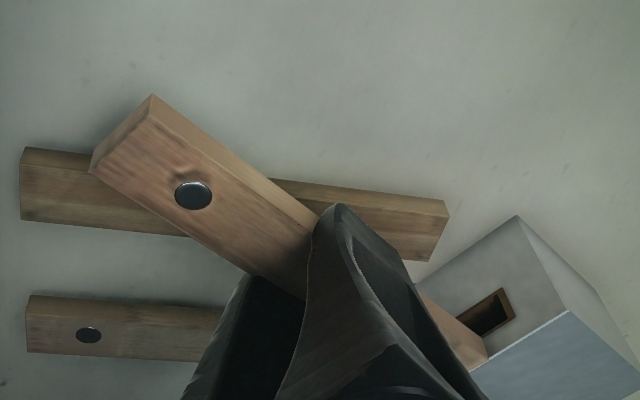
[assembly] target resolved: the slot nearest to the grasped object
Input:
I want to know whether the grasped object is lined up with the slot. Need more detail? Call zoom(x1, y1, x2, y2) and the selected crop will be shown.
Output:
zoom(350, 210, 540, 400)
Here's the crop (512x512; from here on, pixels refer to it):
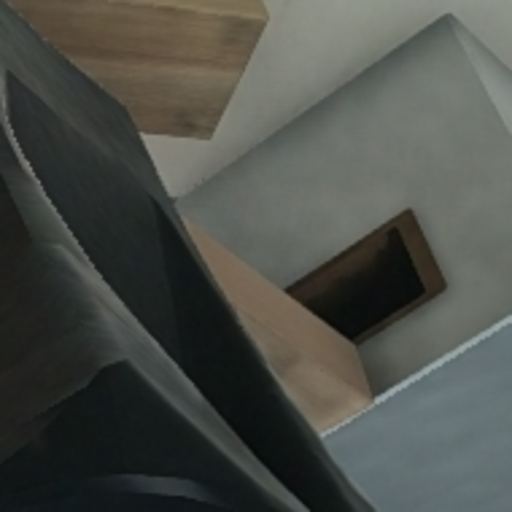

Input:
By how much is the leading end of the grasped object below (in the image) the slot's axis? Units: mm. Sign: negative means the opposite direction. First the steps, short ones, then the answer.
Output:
Leading end at (291, 415), slot at (331, 309)
Gap along the axis ≈ 0.7 mm
Pushed straight in, it lands at (295, 418)
Its miss has a component of 109.6 px down in the image
Scale that way ≈ 9.99 px/mm
Offset = 109.6 / 9.99 = 11.0 mm
Answer: 11.0

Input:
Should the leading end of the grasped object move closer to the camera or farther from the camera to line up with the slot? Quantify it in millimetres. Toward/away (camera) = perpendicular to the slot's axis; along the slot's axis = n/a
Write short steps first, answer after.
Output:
Leading end at (291, 415), slot at (331, 309)
Gap along the axis ≈ 0.7 mm
Pushed straight in, it lands at (295, 418)
Its miss has a component of 31.8 px closer to the camera
Scale that way ≈ 7.86 px/mm
Offset = 31.8 / 7.86 = 4.0 mm
Answer: 4.0 mm farther
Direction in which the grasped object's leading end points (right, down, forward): [0.68, 0.51, 0.53]
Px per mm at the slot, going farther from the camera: 7.7
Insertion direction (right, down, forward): [0.68, 0.51, 0.53]
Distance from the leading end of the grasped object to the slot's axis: 11.7 mm
